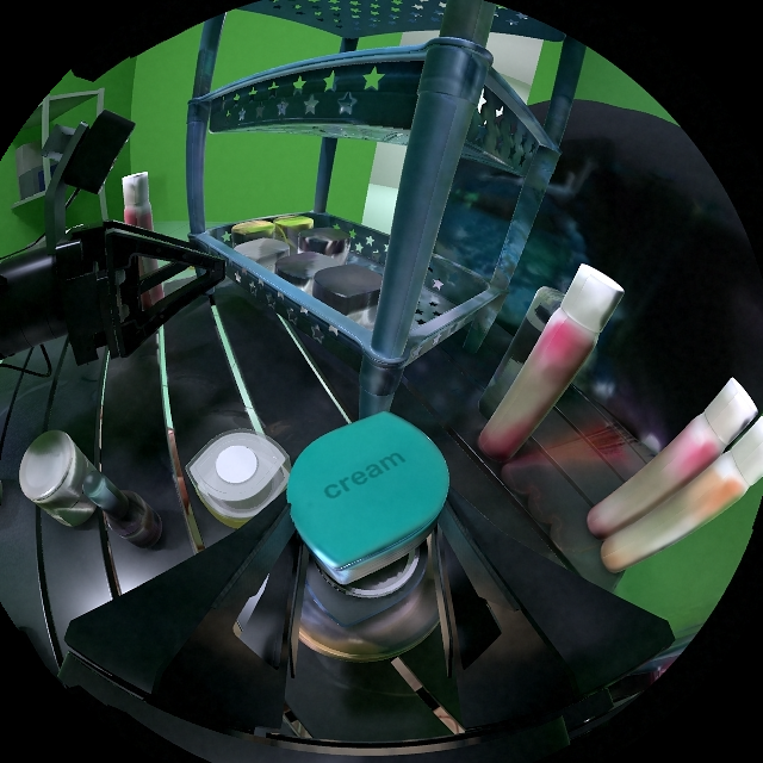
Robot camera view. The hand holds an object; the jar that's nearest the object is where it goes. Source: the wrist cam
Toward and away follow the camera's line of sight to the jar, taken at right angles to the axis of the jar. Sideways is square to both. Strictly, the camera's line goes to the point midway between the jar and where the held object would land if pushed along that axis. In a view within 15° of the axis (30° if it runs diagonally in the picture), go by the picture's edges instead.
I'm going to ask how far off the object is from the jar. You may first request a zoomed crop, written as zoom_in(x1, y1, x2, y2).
zoom_in(270, 380, 520, 630)
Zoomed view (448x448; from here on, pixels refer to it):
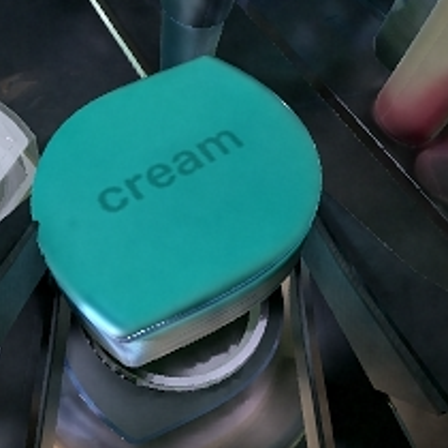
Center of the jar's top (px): [177, 294]
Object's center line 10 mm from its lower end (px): [175, 186]
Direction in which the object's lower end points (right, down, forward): [0.00, 0.81, 0.59]
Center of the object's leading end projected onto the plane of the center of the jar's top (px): [172, 229]
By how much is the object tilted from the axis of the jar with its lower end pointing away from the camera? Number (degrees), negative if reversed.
-3
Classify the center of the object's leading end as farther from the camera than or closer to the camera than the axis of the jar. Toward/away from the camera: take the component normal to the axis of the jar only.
Farther
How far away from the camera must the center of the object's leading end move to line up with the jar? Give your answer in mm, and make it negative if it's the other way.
-12.1
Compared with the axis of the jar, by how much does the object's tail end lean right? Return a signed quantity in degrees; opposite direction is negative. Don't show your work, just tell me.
-13
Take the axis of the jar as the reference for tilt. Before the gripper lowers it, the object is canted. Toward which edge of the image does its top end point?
Left
